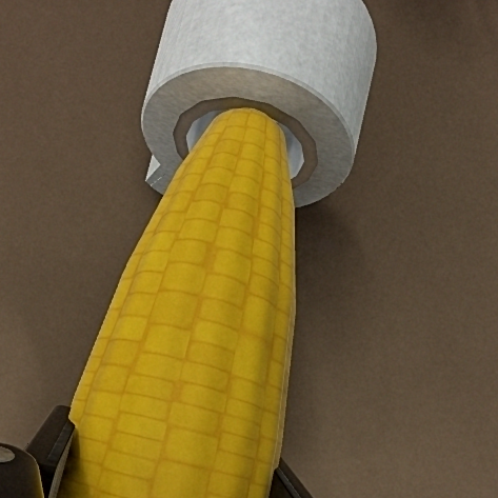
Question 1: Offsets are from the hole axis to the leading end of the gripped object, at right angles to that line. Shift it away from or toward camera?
Away
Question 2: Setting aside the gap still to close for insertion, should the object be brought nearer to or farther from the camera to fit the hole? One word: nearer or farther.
farther
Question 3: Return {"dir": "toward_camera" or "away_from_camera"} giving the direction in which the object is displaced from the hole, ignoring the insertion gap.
{"dir": "toward_camera"}
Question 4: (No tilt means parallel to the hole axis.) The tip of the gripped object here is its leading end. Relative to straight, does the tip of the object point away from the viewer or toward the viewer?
away
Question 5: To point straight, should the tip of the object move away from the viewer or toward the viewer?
toward
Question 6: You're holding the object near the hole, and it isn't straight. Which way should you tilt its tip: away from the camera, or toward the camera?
toward
